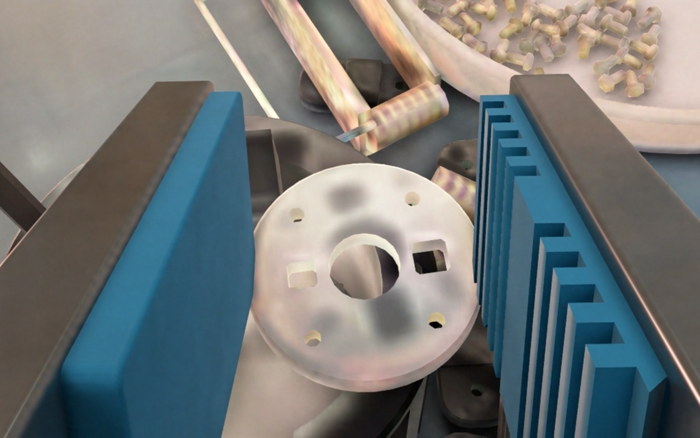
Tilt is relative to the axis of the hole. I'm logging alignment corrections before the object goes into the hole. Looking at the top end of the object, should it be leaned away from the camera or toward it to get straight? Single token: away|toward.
away
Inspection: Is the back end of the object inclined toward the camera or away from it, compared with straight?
The back end is inclined 5° toward the camera.
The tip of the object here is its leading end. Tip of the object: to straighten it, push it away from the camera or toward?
Toward
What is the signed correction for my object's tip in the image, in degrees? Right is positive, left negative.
-2°
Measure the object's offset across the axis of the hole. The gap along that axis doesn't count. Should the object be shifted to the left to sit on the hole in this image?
Yes
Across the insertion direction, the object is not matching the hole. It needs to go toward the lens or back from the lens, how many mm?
Back from the lens, 3.2 mm.
